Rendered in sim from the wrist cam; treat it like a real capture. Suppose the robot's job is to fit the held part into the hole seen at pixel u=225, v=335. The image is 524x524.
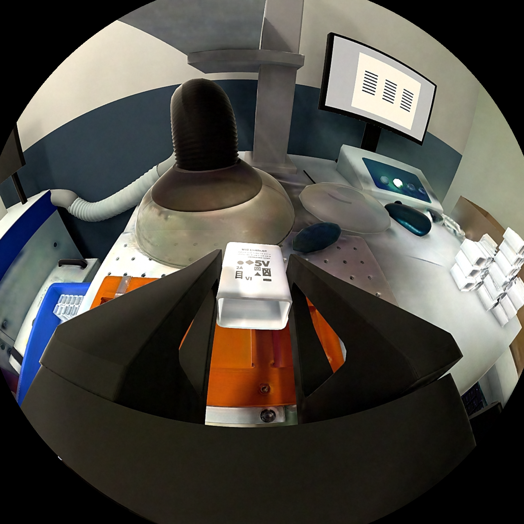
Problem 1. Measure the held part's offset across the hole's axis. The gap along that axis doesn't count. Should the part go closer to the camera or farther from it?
Closer
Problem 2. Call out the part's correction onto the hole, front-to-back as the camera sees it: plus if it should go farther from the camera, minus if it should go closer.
-9.7 mm
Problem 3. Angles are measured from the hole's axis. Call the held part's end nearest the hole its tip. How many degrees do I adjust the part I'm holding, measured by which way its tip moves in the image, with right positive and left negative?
4°
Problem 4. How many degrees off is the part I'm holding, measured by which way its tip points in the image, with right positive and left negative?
-4°
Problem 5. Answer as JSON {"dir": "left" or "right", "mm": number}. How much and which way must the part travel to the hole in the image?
{"dir": "left", "mm": 17.9}
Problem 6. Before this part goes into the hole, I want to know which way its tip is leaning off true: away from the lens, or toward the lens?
Toward the lens
